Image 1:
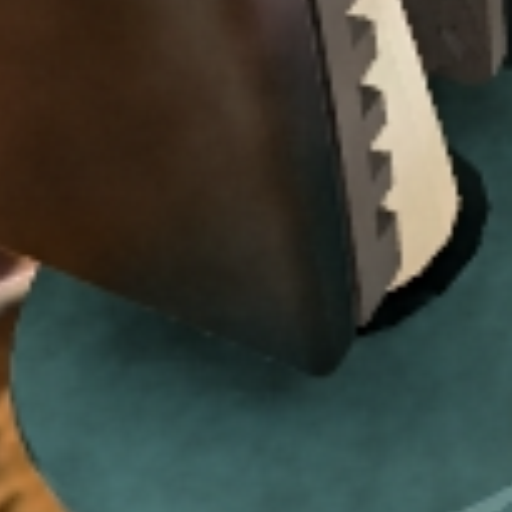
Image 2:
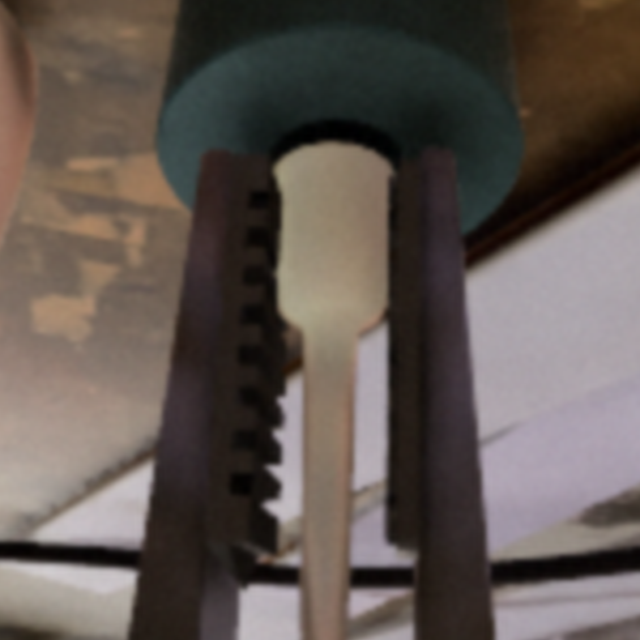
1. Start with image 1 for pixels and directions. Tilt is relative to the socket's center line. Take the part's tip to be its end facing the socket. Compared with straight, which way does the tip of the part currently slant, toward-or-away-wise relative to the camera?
Away from the camera
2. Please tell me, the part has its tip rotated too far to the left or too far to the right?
Too far to the left.
